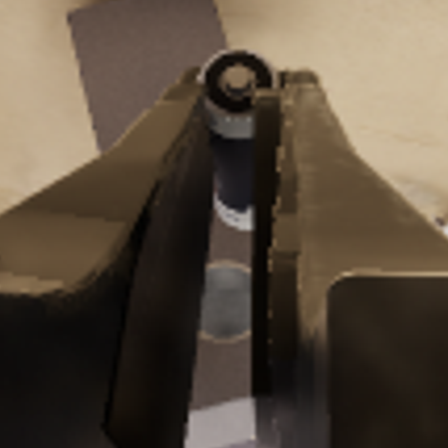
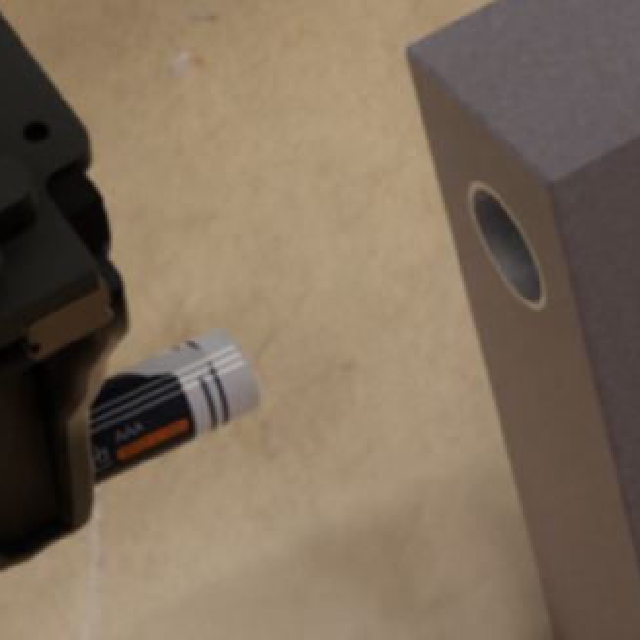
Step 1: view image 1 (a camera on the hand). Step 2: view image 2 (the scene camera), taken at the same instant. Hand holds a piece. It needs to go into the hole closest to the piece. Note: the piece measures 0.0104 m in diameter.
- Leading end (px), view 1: (247, 201)
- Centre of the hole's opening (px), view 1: (224, 301)
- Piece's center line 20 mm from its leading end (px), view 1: (243, 152)
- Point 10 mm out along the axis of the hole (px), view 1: (221, 281)
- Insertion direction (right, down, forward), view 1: [0.00, 0.62, 0.79]
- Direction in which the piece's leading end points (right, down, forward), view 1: [-0.01, 0.54, 0.84]
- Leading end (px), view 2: (239, 368)
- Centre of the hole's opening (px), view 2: (507, 246)
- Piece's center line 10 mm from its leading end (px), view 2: (162, 403)
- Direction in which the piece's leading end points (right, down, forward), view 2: [0.85, -0.38, 0.35]
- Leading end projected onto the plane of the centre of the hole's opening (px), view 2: (482, 238)
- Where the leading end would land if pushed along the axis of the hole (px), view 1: (254, 276)
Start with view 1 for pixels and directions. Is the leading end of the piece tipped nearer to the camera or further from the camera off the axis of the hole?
Further
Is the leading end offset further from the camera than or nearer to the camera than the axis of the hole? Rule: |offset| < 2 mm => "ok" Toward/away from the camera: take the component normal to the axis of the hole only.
Further
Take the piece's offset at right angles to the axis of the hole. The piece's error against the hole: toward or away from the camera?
Away
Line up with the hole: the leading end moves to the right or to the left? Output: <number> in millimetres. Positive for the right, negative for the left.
-6.2
